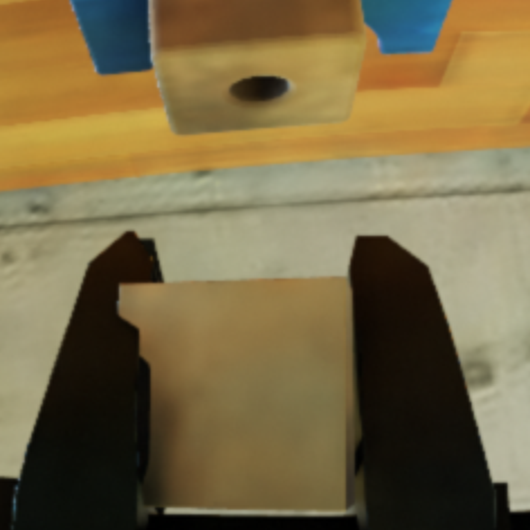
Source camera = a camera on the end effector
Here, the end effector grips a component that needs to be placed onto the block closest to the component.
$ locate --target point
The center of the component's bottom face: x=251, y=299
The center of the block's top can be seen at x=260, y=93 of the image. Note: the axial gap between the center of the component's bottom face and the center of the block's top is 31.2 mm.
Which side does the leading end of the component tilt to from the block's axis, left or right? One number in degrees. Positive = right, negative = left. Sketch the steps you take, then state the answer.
Leading end at x=251, y=299
20 mm back along its center line: x=250, y=441
If it were straight, that would be at x=263, y=440
The difference has a component of 13.7 px left
At about 7.2 px/mm, that's 13.7 / 7.2 = 1.9 mm
Its tail end leans asin(1.9 / 20) = 5° that way, so its leading end points right
Final answer: +5

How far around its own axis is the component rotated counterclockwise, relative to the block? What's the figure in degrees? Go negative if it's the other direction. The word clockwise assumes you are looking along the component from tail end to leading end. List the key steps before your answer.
Across its leading end, its midline runs from x=152, y=302 to x=355, y=296
Matched to the block, that would run from x=148, y=299 to x=355, y=300
So it's rolled about 10° counterclockwise
Final answer: +10

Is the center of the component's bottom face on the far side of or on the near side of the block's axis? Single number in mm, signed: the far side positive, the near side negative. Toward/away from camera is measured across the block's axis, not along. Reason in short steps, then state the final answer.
Leading end at x=251, y=299, block at x=260, y=93
Gap along the axis ≈ 31.2 mm
Pushed straight on, it lands at x=233, y=100
Its miss has a component of 4.7 px to the far side
Scale that way ≈ 2.86 px/mm
Offset = 4.7 / 2.86 = 1.6 mm
Final answer: +1.6

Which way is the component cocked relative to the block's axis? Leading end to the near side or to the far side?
Near side

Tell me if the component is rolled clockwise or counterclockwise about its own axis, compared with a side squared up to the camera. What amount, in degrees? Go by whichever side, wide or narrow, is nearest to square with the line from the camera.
12 degrees counterclockwise

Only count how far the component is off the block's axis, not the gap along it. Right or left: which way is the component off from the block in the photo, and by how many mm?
Left, 4.2 mm

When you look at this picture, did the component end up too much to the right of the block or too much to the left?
left

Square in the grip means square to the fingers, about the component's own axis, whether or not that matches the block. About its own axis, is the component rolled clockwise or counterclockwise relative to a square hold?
Counterclockwise

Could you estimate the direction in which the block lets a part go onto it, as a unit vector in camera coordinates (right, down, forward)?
[-0.09, -0.97, 0.21]

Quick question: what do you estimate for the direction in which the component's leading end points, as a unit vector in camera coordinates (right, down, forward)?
[0.01, -0.99, 0.17]

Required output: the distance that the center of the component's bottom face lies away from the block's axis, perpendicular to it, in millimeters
4.5
